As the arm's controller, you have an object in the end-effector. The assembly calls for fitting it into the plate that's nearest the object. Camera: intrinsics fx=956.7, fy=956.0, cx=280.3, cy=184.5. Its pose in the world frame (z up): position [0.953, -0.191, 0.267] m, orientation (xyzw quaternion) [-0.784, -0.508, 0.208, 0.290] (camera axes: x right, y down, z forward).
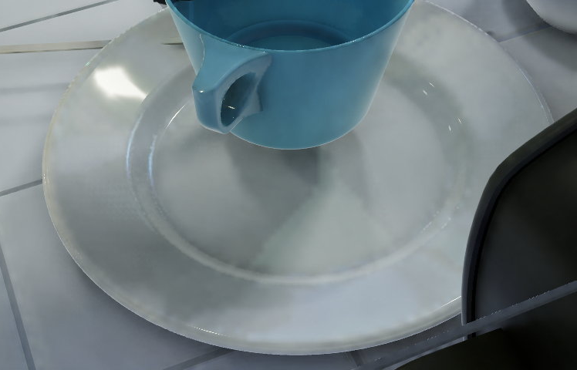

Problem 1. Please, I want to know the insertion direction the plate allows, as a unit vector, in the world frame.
[0.00, 0.00, -1.00]
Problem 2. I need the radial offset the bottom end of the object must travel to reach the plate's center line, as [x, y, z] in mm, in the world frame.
[18.2, -3.9, 0.0]
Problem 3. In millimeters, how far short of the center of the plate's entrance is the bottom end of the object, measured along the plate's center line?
4.5 mm
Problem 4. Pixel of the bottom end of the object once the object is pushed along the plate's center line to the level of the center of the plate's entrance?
[289, 100]
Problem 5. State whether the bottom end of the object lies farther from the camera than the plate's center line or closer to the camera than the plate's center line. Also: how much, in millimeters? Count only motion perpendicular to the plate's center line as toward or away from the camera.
Farther, 18.3 mm
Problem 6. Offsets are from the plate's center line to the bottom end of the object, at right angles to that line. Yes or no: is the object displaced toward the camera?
No
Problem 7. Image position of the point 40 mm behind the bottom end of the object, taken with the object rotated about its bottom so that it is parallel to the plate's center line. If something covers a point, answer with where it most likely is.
[286, 17]
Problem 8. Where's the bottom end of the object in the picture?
[289, 92]
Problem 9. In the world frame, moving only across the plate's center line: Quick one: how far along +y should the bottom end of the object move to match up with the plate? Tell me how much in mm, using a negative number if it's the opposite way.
-3.9
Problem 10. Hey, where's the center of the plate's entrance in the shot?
[298, 130]
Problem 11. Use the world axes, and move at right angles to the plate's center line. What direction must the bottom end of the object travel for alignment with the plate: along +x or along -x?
+x
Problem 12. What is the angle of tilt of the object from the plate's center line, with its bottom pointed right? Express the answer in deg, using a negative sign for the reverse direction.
-1
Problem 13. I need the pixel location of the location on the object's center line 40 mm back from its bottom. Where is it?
[289, 17]
